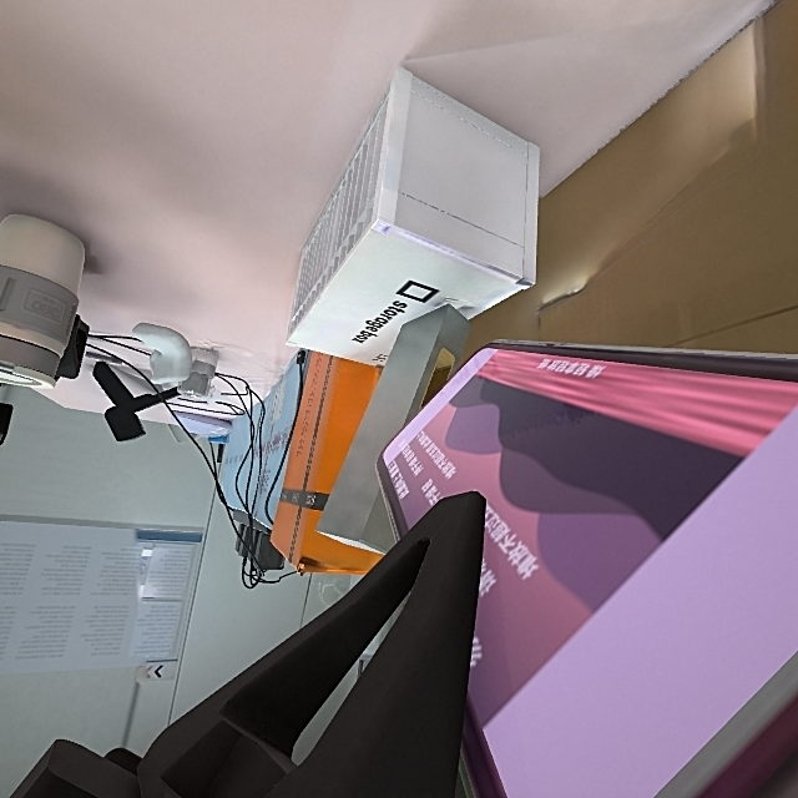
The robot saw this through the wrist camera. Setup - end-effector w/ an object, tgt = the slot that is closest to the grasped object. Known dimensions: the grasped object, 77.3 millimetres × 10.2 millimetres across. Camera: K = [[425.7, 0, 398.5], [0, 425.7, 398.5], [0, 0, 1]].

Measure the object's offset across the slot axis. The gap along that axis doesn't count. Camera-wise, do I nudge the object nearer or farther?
farther
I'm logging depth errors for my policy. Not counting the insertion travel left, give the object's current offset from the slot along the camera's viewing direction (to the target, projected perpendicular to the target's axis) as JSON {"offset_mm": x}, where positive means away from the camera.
{"offset_mm": -30.3}
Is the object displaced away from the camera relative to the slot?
No
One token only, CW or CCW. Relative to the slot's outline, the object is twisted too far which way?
CW
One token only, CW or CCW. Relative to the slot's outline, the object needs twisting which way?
CCW
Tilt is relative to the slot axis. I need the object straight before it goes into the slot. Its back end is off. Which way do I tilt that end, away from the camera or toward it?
Away from the camera.
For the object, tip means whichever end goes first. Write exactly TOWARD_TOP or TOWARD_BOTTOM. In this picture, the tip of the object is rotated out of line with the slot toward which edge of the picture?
TOWARD_TOP
